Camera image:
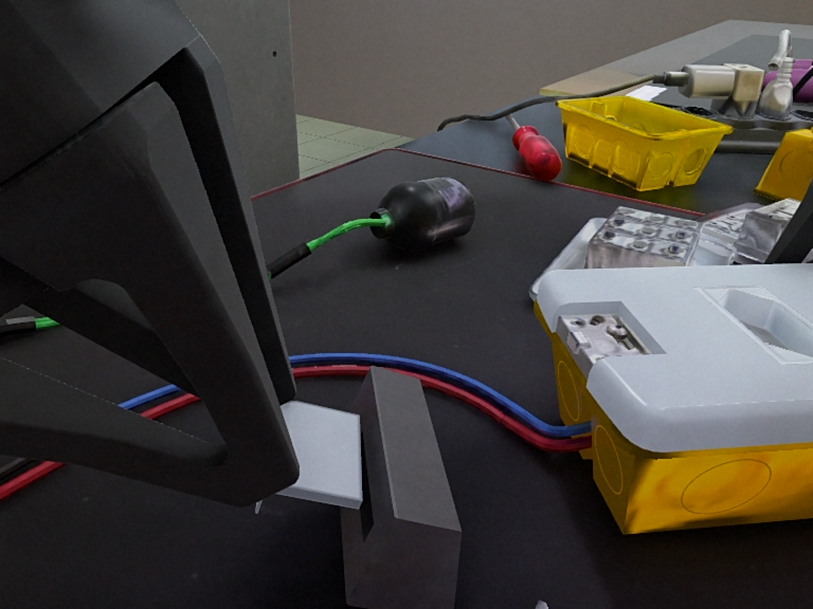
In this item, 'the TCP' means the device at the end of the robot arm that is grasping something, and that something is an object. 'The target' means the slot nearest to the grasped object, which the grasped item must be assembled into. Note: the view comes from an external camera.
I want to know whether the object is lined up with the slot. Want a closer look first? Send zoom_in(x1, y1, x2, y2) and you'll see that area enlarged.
zoom_in(200, 340, 450, 590)
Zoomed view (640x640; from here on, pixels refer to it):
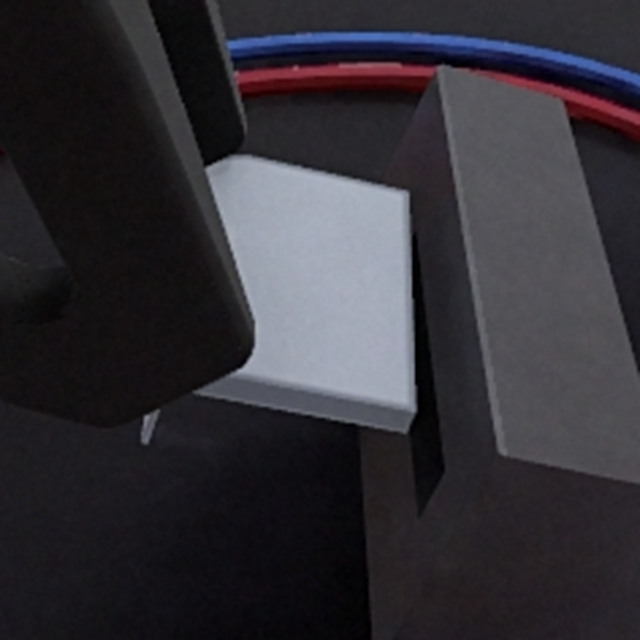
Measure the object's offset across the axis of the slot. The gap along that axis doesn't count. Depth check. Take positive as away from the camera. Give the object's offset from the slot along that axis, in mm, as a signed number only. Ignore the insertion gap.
-5.6
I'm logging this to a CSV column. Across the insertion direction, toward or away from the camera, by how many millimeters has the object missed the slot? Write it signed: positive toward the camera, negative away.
5.6
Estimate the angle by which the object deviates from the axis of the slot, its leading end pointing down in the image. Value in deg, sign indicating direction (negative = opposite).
-1
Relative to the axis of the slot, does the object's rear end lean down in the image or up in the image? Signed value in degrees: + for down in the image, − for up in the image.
+1
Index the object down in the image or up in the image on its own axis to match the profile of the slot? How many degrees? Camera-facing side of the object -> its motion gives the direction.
up, 3°
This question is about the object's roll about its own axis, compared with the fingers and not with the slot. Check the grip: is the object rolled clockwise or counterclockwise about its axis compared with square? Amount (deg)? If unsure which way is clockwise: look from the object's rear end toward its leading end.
counterclockwise, 1°
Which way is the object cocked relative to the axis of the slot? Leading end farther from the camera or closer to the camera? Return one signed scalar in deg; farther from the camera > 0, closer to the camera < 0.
-4
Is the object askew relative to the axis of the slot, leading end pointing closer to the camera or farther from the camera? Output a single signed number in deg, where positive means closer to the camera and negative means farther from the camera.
+4
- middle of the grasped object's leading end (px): [407, 302]
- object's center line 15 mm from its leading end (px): [243, 268]
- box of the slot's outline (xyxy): [393, 229, 445, 520]
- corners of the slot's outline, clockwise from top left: [415, 229], [445, 471], [418, 520], [393, 274]
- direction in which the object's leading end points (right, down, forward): [0.93, 0.26, 0.24]
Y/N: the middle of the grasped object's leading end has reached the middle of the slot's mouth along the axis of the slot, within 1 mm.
no
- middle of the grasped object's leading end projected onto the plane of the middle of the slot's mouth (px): [448, 312]
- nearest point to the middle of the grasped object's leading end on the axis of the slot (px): [377, 354]
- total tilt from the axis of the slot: 5°
